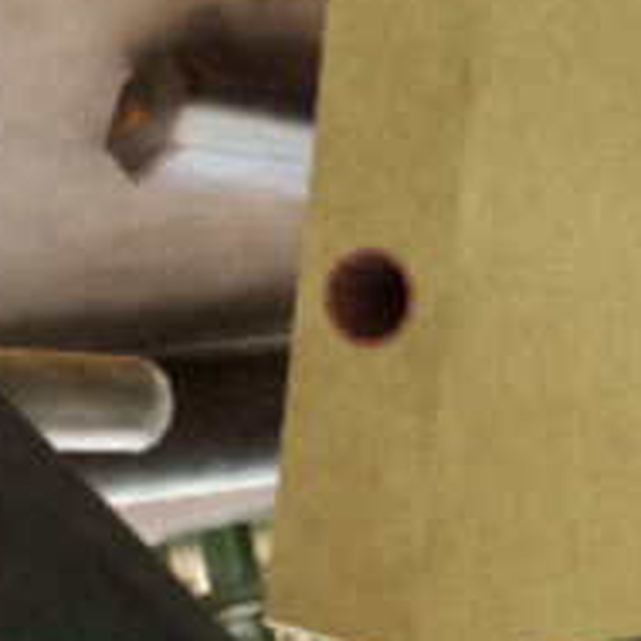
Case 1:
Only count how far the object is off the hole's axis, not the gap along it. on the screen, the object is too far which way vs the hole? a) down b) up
a
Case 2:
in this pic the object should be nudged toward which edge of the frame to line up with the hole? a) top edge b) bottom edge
a
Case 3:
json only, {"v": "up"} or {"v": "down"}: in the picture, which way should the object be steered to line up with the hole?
{"v": "up"}
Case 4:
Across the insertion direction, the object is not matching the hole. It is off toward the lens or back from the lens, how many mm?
Toward the lens, 7 mm.
